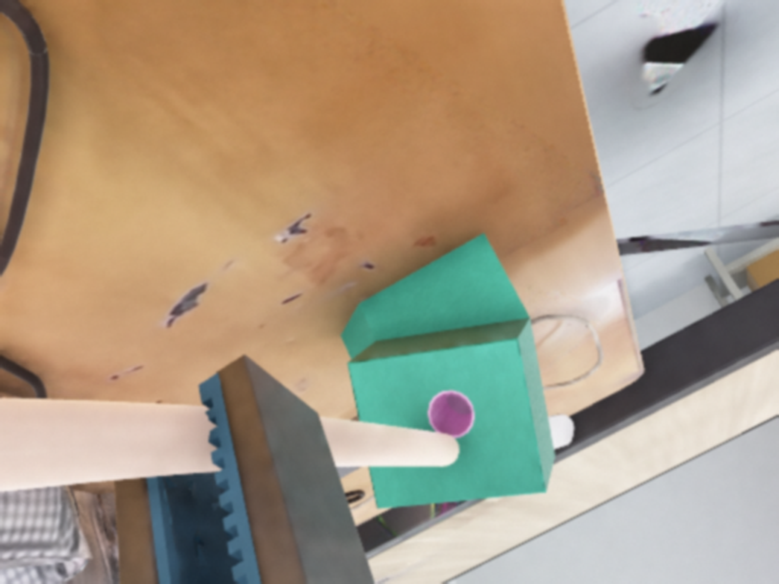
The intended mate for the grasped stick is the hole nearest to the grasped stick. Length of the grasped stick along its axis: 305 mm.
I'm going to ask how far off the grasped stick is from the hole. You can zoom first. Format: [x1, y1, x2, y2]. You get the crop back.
[370, 370, 530, 530]
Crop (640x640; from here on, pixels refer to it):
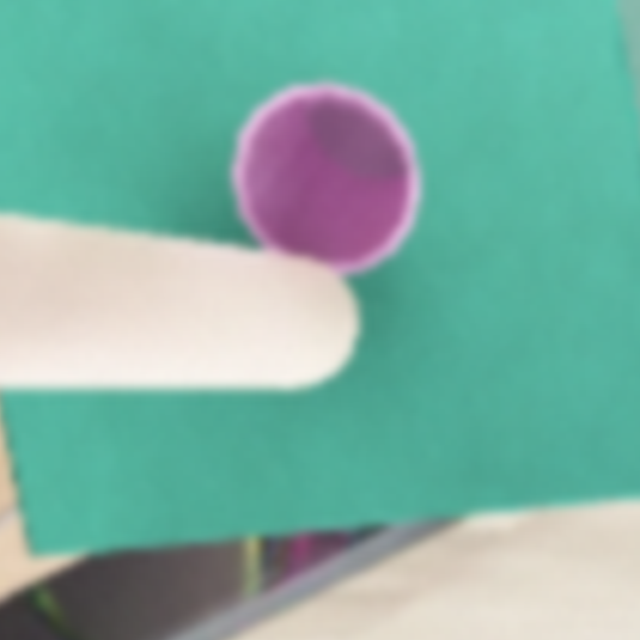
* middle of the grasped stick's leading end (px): [295, 321]
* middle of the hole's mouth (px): [326, 179]
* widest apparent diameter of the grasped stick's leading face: 132 px
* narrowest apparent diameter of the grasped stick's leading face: 123 px
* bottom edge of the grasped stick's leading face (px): [290, 386]
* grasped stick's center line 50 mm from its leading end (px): [126, 329]
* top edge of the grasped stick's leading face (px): [301, 255]
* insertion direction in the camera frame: [0.25, -0.15, 0.96]
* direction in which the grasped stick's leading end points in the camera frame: [0.30, 0.15, 0.94]
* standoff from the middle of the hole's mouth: 11.0 mm
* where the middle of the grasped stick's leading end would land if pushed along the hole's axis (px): [321, 281]
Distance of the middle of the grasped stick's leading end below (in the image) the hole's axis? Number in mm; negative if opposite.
+9.1
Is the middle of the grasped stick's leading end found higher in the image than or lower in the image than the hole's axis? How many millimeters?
lower, 9.1 mm
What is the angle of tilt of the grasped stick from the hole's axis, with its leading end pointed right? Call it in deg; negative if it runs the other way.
+3.2
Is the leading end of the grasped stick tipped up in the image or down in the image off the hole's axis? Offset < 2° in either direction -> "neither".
down
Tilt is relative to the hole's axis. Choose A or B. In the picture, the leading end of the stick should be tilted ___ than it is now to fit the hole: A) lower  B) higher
B
